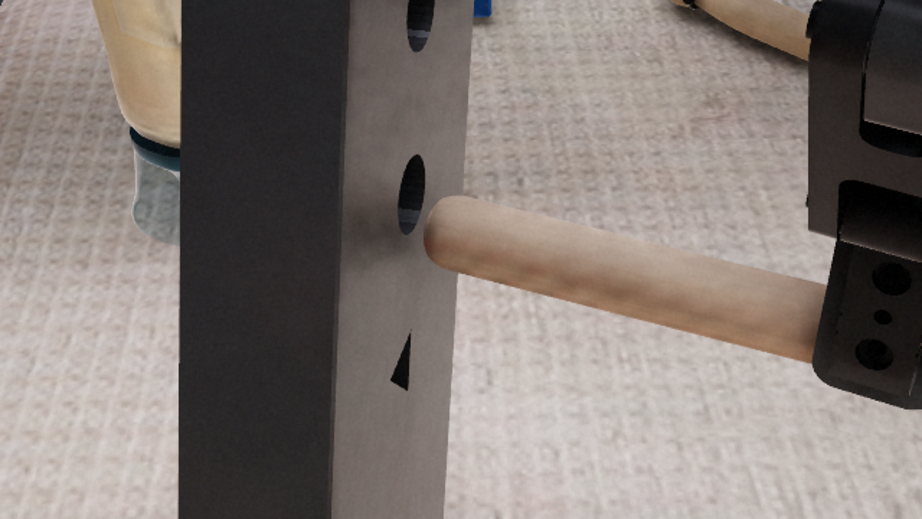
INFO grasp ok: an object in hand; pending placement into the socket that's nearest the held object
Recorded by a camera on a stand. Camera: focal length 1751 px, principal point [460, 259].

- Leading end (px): [432, 227]
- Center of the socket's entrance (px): [411, 194]
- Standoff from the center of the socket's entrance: 3.1 mm

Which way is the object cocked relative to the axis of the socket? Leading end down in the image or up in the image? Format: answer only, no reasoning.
Up

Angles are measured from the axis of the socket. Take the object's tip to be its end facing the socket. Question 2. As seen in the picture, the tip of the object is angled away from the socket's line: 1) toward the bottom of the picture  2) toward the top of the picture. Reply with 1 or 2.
2

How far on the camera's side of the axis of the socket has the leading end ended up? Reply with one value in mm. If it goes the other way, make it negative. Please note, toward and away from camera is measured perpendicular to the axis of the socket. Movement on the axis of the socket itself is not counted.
-6.5

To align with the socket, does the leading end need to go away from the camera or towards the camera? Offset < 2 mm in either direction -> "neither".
Towards

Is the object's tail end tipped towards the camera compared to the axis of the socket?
Yes
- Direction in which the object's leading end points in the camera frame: [-0.91, -0.23, 0.35]
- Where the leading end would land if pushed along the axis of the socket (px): [417, 224]
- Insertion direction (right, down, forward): [-0.95, -0.14, 0.27]
